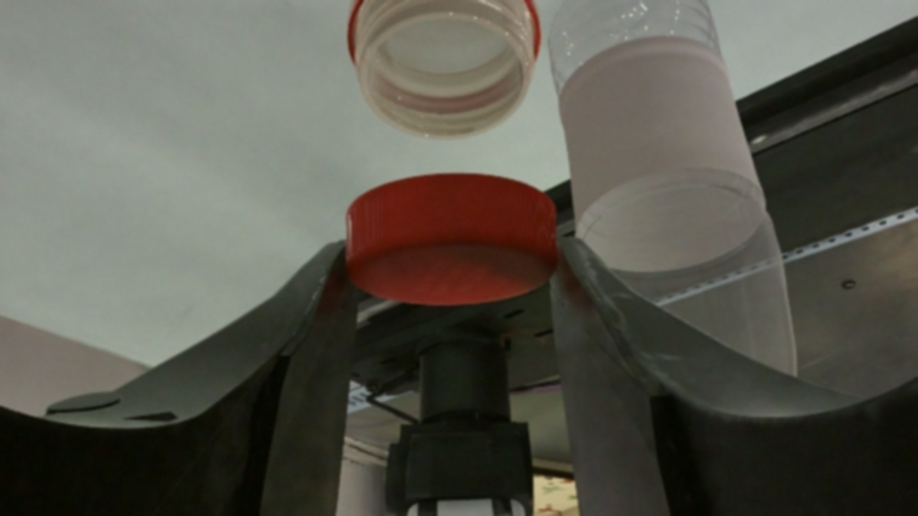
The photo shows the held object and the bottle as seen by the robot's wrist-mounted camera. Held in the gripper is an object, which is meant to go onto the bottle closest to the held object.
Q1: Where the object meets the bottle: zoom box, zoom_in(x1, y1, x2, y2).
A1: zoom_in(230, 0, 720, 490)
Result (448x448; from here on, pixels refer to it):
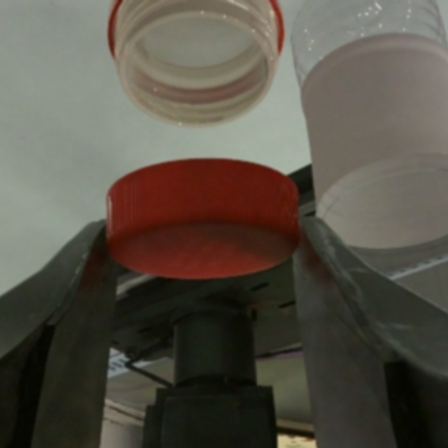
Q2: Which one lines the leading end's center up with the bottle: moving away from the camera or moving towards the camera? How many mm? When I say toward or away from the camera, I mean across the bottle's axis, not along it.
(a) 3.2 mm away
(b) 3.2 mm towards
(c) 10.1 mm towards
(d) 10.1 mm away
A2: c
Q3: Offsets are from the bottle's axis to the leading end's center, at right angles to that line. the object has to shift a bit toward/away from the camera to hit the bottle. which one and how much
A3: toward, 10.1 mm
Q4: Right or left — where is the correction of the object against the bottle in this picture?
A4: Left
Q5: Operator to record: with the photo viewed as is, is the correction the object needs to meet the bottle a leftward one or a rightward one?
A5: Leftward
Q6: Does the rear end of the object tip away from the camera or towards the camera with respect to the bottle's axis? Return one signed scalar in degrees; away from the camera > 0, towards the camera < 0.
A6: 13
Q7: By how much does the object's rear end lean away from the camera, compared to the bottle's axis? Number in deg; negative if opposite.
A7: 13
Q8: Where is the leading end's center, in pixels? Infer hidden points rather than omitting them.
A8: (202, 200)
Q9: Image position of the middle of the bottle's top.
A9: (196, 75)
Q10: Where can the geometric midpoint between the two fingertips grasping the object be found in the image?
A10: (202, 210)
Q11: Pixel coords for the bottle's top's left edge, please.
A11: (117, 76)
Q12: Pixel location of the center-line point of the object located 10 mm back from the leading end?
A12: (203, 244)
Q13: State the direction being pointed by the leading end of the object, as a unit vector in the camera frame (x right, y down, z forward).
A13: [-0.03, -0.94, 0.34]
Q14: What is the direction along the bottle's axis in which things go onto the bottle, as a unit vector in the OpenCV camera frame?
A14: [-0.02, -0.84, 0.55]
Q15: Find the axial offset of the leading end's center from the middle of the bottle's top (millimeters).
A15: 26.4 mm
